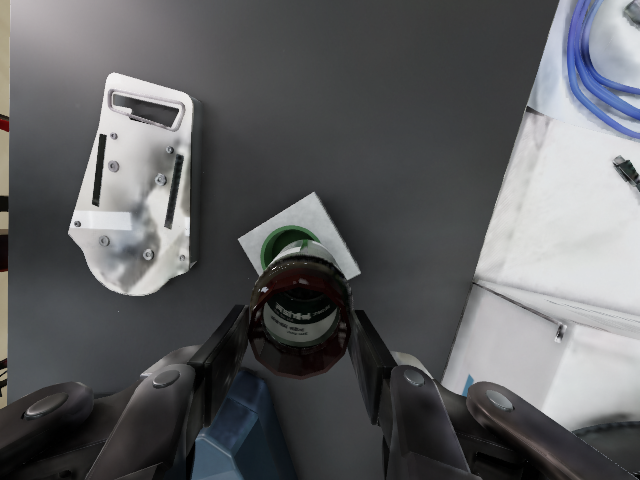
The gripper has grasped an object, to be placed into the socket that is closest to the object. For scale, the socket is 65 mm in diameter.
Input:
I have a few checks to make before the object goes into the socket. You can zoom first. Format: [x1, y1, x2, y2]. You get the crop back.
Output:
[180, 200, 380, 400]
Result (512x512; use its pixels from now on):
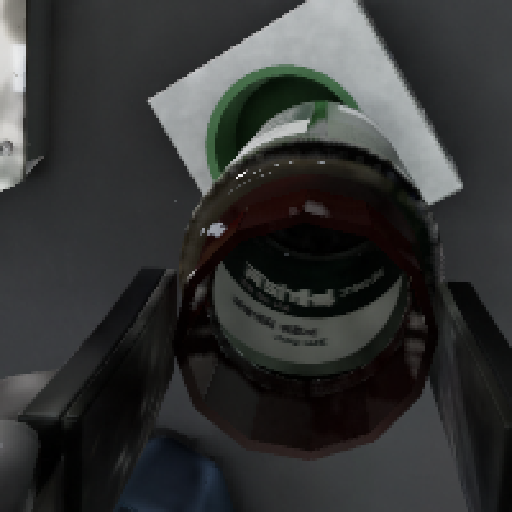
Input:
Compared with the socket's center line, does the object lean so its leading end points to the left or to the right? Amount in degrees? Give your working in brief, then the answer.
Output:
Leading end at (321, 175)
50 mm back along its center line: (318, 217)
If it were straight, that would be at (291, 213)
The difference has a component of 26.5 px to the right
At about 3.12 px/mm, that's 26.5 / 3.12 = 8.5 mm
Its tail end leans asin(8.5 / 50) = 10° that way, so its leading end points to the left
Answer: Left, 10 degrees
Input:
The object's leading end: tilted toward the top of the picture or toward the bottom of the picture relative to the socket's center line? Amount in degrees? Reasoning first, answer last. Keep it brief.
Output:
Leading end at (321, 175)
50 mm back along its center line: (318, 217)
If it were straight, that would be at (291, 213)
The difference has a component of 3.5 px toward the bottom of the picture
At about 3.09 px/mm, that's 3.5 / 3.09 = 1.1 mm
Its tail end leans asin(1.1 / 50) = 1° that way, so its leading end points toward the top of the picture
Answer: Up, 1 degree
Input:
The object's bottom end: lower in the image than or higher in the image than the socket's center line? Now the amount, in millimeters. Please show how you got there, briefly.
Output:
Leading end at (321, 175), socket at (287, 150)
Gap along the axis ≈ 5.3 mm
Pushed straight in, it lands at (324, 172)
Its miss has a component of 21.2 px toward the bottom of the picture
Scale that way ≈ 2.29 px/mm
Offset = 21.2 / 2.29 = 9.3 mm
Answer: Lower, 9.3 mm
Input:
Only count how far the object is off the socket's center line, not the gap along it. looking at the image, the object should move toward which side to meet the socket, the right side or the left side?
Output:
the left side
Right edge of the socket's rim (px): (361, 151)
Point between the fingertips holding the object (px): (308, 318)
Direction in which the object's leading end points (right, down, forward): [-0.05, -0.12, 0.99]
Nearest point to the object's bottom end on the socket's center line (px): (283, 152)
